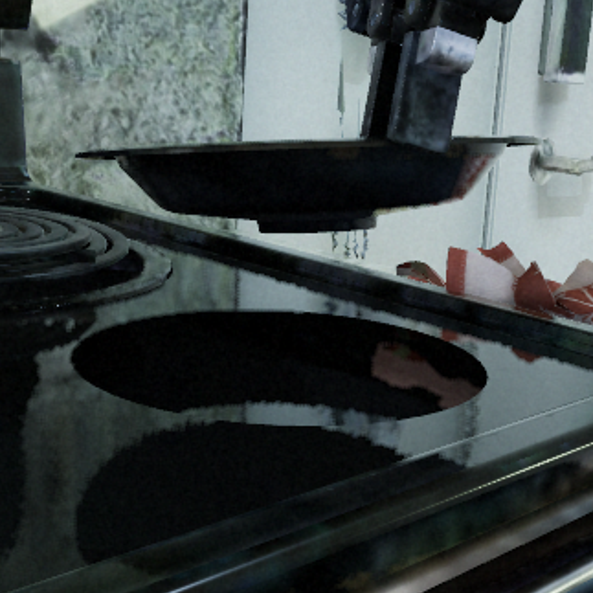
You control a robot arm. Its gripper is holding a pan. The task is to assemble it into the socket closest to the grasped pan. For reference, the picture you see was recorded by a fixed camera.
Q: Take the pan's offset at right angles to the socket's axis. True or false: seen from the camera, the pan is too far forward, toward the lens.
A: False
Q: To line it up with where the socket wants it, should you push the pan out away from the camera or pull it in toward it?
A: Pull in
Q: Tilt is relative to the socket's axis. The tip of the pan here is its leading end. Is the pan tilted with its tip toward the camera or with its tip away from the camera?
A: It's tilted 6° with its tip toward the camera.
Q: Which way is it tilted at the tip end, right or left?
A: right
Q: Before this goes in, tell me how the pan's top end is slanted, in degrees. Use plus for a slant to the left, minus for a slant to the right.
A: +6°
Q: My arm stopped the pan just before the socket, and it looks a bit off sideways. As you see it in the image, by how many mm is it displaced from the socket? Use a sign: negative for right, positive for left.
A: -11.2 mm
